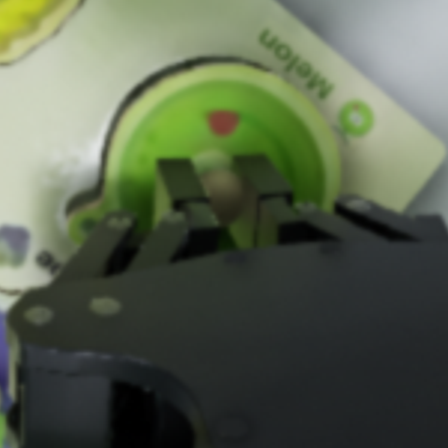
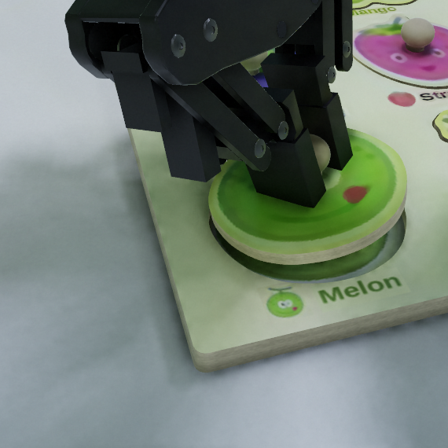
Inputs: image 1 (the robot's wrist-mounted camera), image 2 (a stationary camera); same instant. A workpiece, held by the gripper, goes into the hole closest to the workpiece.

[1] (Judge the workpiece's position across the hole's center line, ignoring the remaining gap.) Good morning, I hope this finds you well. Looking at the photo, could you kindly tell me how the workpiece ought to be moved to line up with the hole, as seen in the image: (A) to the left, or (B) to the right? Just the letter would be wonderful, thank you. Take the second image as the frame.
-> B

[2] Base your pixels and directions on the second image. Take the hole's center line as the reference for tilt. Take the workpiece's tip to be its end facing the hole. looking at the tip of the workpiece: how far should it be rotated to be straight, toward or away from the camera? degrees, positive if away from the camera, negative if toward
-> -2.4°

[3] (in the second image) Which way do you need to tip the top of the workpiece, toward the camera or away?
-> away

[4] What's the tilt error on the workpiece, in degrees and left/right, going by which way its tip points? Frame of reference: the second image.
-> 9.6° right

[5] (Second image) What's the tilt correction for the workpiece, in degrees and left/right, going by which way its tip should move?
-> 9.6° left

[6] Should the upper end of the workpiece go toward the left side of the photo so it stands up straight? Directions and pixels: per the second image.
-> No
